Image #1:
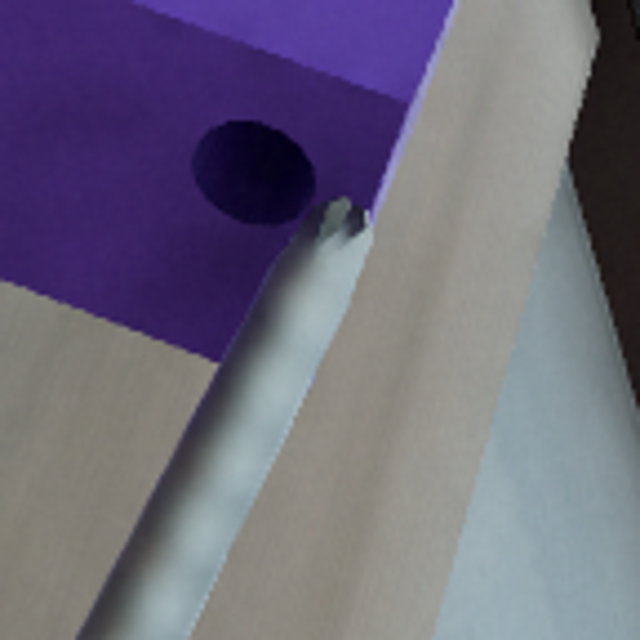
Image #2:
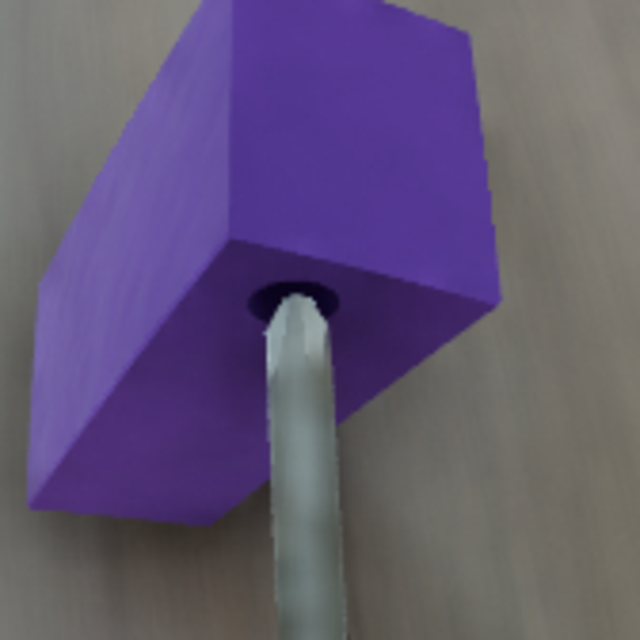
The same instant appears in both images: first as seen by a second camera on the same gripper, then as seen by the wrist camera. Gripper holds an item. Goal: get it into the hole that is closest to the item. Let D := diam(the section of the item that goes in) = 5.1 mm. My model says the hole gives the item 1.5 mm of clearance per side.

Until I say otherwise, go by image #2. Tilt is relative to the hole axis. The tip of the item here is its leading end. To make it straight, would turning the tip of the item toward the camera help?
No
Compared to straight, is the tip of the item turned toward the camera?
Yes
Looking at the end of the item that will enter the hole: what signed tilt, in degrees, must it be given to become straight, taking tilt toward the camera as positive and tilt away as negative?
-4°
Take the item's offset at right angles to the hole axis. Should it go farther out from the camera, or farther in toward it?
Farther out from the camera, 7 mm.
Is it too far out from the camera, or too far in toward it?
Too far in toward the camera, 7 mm.
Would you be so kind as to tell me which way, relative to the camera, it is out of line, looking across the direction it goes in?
Toward the camera
